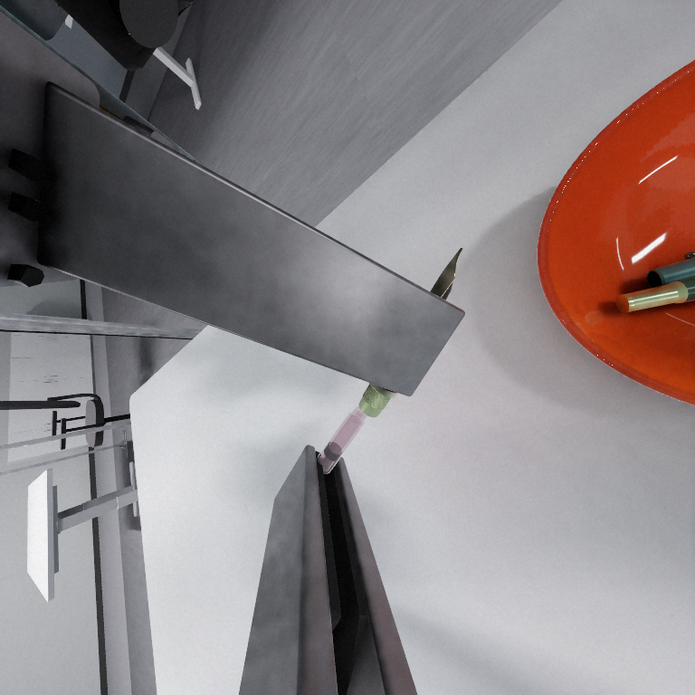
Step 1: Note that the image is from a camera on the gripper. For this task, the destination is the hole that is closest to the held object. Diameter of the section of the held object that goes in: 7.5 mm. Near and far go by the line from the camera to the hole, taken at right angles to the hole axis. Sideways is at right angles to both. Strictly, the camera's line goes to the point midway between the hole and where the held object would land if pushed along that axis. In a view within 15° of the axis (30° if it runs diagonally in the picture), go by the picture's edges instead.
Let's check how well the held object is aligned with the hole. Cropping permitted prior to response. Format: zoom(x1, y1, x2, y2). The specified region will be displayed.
zoom(300, 370, 400, 470)
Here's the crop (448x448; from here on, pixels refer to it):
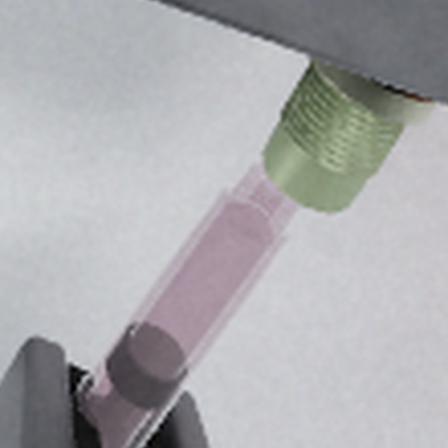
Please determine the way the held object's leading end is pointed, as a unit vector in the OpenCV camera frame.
[0.52, -0.82, -0.24]
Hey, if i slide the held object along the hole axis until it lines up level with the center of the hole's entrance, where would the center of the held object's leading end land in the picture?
(291, 160)
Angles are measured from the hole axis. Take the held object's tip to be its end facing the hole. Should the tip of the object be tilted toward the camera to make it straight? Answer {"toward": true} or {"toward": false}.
{"toward": true}
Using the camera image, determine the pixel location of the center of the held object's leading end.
(275, 186)
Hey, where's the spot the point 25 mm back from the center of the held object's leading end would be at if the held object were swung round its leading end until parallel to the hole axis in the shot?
(147, 395)
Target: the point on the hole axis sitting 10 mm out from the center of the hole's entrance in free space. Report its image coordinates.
(248, 270)
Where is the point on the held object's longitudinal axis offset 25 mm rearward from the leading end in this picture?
(126, 393)
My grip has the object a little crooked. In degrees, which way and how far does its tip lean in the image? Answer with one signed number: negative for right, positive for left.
-4°
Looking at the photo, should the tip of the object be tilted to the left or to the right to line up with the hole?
To the left.
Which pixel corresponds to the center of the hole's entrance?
(304, 179)
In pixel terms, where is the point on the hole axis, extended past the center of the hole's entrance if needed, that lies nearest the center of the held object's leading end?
(288, 206)
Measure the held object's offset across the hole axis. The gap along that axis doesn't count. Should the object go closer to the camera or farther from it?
Closer
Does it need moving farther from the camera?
No.
